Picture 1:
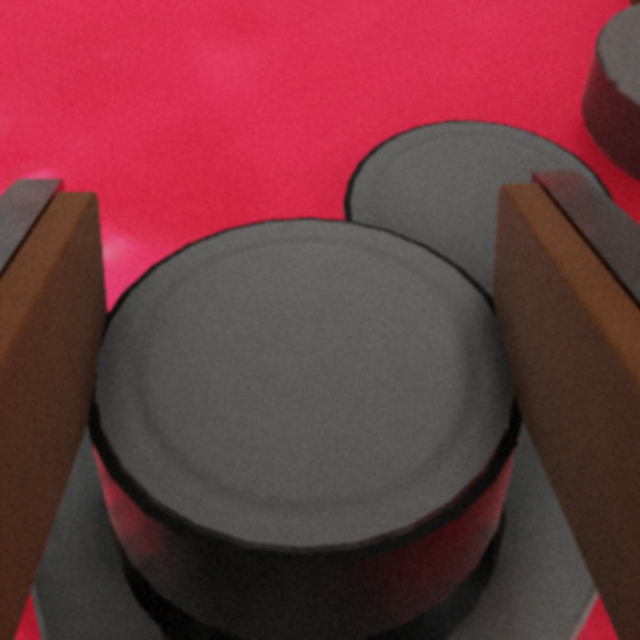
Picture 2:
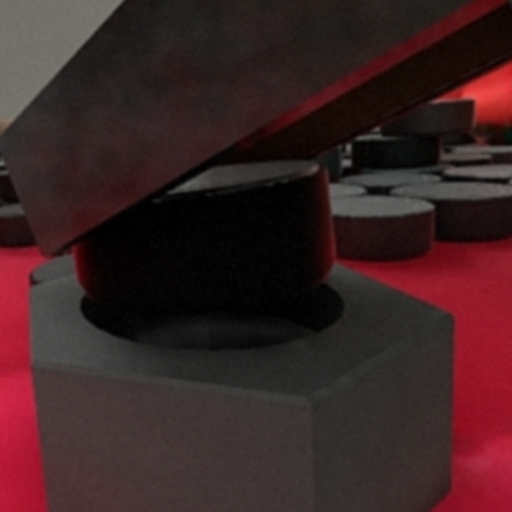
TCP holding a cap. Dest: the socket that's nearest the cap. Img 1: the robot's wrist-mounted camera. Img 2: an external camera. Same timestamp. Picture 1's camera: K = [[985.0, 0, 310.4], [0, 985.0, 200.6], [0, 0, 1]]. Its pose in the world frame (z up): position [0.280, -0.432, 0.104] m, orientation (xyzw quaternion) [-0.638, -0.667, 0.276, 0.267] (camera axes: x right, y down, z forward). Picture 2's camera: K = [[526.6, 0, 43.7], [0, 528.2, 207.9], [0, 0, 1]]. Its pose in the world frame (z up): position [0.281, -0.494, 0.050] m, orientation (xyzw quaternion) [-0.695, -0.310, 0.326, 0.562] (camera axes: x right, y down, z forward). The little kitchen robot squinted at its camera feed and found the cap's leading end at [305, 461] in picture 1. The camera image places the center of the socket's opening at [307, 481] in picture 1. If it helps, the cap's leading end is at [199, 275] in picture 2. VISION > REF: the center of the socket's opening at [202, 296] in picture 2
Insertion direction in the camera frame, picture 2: [0.10, 0.98, 0.16]
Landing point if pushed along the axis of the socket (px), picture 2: [200, 296]
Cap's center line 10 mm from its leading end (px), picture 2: [190, 206]
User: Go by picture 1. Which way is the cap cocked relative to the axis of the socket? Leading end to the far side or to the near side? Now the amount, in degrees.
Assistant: Near side, 4°
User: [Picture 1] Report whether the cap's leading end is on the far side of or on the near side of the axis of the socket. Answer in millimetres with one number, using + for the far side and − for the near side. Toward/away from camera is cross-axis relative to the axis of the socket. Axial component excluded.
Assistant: 0.2
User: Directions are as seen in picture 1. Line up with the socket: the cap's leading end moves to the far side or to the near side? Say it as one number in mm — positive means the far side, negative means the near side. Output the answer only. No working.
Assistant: -0.2
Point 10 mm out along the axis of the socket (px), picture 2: [198, 228]
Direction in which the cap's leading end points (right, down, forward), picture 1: [0.00, 0.76, 0.65]
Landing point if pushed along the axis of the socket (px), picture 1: [305, 479]
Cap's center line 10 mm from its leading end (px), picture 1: [305, 389]
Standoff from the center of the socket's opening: 3.2 mm
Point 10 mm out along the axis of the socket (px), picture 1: [307, 420]
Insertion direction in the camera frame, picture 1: [0.00, 0.71, 0.71]
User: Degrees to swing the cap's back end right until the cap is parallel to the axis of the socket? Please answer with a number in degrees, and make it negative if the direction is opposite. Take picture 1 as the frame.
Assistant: 0
